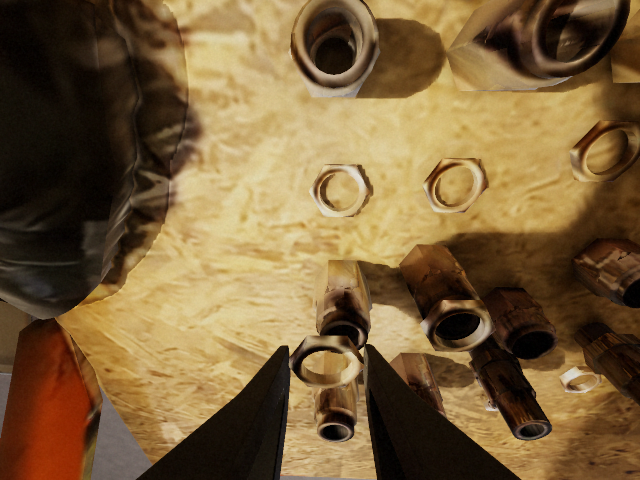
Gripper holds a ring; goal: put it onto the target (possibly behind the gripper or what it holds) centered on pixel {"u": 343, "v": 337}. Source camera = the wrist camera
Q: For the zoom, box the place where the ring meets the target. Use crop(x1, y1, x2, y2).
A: crop(230, 270, 390, 430)
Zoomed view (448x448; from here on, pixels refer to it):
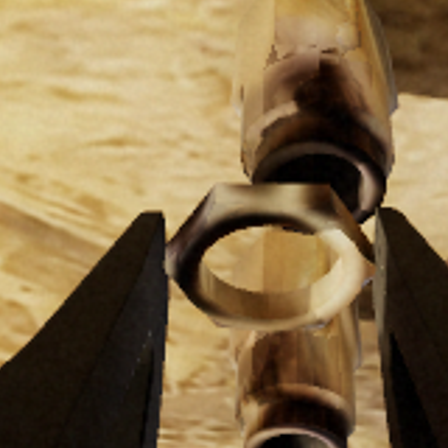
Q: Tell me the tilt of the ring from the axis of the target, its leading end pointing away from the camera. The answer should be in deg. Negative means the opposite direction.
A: -1.7
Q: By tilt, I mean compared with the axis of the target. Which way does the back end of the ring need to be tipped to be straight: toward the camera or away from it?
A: The back end needs to be tipped toward the camera.
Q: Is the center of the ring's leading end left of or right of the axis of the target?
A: Left
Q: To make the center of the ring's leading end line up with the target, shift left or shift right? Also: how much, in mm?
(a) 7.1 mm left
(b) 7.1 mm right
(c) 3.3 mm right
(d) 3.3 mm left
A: b
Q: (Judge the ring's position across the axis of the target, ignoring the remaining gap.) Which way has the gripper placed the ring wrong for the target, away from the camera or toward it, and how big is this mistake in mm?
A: Toward the camera, 4.4 mm.
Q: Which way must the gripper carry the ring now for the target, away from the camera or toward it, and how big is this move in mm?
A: Away from the camera, 4.4 mm.
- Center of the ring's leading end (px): [270, 248]
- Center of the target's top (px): [318, 188]
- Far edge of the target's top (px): [318, 236]
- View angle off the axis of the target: 47.0°
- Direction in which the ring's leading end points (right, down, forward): [0.01, -0.49, 0.87]
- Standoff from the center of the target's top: 14.8 mm
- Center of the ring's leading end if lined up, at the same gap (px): [322, 271]
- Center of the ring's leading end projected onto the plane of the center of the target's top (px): [272, 167]
